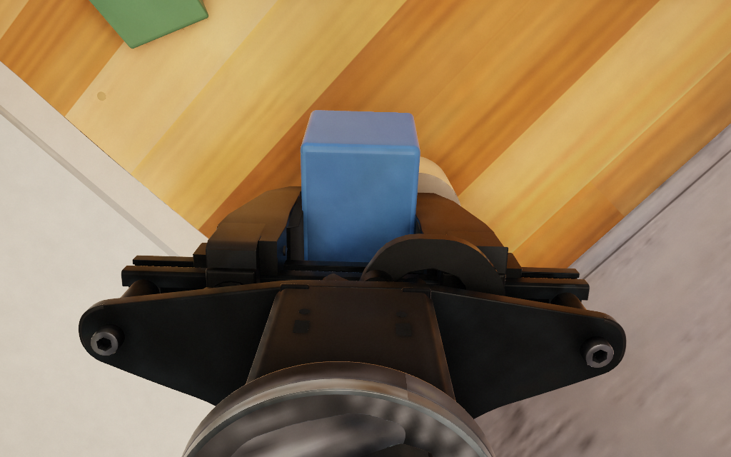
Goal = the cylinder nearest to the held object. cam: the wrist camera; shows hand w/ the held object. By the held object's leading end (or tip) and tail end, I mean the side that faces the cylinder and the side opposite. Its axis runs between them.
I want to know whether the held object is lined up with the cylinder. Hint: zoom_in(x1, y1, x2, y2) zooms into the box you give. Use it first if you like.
zoom_in(230, 90, 550, 410)
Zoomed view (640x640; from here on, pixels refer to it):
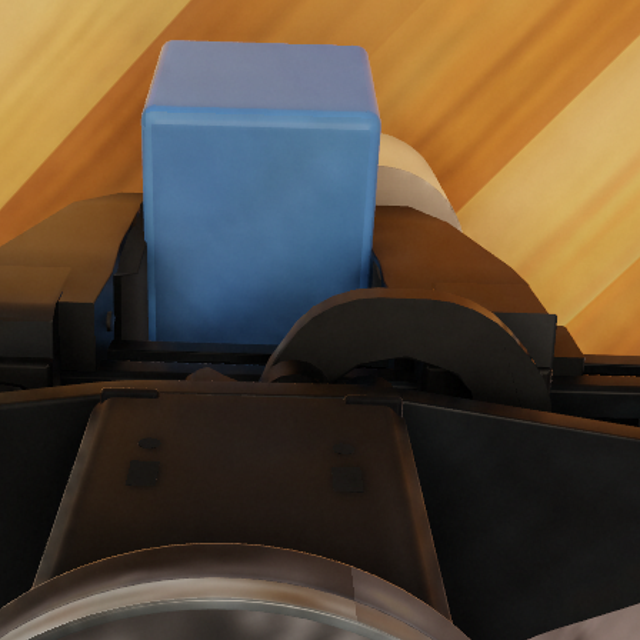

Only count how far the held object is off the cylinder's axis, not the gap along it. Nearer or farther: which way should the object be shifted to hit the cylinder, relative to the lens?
Farther

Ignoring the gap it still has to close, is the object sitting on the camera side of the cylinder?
Yes

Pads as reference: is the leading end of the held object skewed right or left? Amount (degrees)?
right, 0.1°

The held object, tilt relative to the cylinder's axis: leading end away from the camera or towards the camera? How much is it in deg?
towards, 9.6°

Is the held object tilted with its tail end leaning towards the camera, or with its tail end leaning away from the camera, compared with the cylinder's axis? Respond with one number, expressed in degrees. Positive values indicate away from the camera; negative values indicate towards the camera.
9.6
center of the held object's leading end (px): [260, 236]
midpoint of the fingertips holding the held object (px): [258, 271]
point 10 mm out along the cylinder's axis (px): [377, 274]
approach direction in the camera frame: [0.01, -0.29, 0.96]
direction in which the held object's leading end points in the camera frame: [0.01, -0.45, 0.89]
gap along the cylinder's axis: 5.8 mm
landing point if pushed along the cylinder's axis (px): [261, 227]
